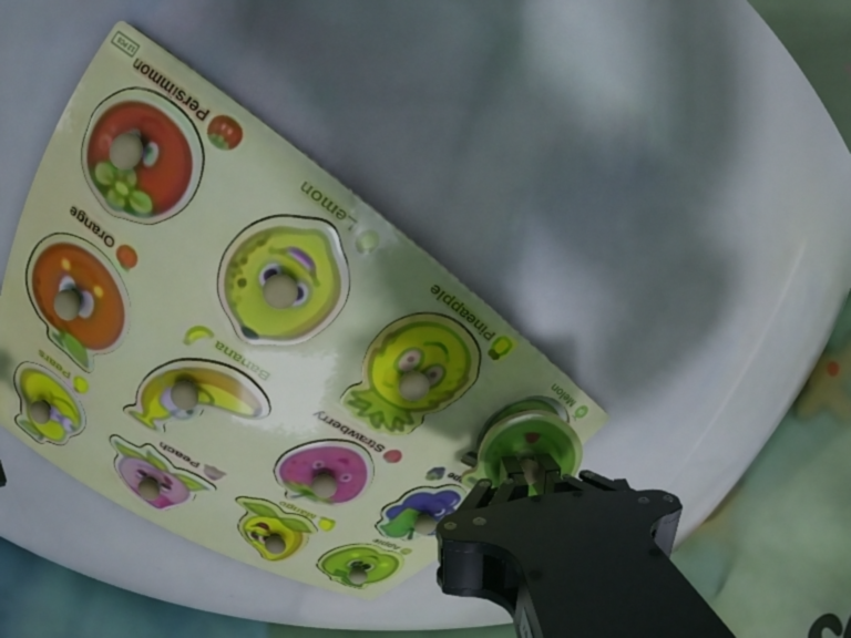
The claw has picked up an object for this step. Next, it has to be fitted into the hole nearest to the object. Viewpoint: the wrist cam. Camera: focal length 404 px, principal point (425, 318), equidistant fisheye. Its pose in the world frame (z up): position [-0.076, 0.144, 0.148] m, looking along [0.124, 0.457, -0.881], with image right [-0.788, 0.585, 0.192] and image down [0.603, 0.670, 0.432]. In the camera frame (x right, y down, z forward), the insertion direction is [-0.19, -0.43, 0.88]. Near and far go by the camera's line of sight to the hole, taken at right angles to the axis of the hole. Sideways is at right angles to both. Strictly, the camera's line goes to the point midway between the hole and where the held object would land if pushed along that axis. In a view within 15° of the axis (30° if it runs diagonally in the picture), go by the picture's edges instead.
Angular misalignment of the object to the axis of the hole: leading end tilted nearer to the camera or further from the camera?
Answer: further

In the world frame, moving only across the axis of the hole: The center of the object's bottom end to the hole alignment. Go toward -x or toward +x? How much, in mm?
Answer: -x, 2.3 mm

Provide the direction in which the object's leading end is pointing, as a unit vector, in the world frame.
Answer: [-0.02, 0.30, -0.96]

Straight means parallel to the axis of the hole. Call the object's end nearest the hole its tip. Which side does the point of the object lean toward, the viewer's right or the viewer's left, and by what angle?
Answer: The viewer's right, 4.1°

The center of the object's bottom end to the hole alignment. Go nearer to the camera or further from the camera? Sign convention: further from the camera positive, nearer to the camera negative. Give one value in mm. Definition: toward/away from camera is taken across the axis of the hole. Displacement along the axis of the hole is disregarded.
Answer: 3.5

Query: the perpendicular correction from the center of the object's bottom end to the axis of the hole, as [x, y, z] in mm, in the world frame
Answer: [-2.3, 4.0, 0.0]

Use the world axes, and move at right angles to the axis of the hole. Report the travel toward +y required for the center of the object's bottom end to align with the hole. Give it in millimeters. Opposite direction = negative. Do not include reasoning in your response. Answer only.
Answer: 4.0

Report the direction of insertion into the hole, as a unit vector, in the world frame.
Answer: [0.00, 0.00, -1.00]

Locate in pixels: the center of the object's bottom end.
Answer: (521, 466)

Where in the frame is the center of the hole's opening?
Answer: (516, 444)

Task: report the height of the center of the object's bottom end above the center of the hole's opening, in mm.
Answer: 17.3 mm

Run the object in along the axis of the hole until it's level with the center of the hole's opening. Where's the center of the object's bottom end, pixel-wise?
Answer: (509, 443)
